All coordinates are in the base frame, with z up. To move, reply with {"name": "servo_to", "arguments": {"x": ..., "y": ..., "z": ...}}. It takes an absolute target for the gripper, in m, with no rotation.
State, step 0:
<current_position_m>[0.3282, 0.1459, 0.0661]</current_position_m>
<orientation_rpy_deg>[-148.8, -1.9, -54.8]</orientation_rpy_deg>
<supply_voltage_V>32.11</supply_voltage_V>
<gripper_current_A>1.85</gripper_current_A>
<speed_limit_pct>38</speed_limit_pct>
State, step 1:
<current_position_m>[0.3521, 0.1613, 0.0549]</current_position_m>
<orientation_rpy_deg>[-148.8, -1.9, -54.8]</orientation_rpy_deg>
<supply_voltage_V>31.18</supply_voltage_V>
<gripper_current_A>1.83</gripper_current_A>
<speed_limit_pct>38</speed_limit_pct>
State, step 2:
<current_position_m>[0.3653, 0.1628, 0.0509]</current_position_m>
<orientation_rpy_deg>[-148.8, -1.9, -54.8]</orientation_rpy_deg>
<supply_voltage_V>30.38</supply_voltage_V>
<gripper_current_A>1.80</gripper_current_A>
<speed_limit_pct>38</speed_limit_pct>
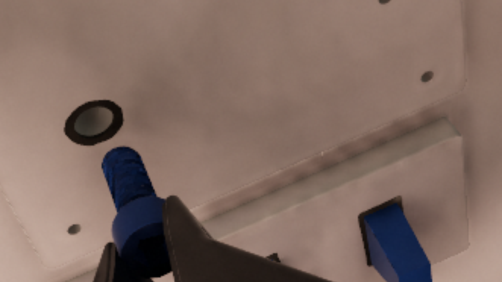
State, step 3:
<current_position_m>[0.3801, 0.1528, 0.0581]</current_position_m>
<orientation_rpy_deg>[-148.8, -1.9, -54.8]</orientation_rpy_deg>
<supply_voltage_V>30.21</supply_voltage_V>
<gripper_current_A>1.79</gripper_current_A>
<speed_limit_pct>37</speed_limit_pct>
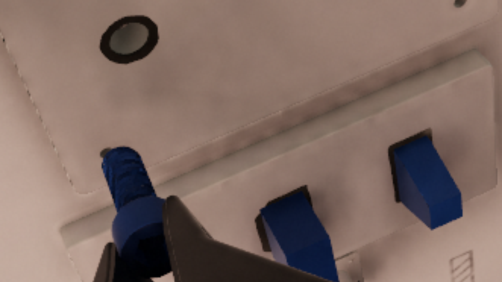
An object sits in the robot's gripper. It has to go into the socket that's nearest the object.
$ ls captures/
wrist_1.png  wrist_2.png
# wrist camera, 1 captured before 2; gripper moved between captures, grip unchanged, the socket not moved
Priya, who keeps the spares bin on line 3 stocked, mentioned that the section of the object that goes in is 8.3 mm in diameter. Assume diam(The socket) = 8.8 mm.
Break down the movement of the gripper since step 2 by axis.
[0.0148, -0.0100, 0.0072]

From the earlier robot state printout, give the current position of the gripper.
[0.3801, 0.1528, 0.0581]

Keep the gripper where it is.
{"name": "servo_to", "arguments": {"x": 0.3801, "y": 0.1528, "z": 0.0581}}
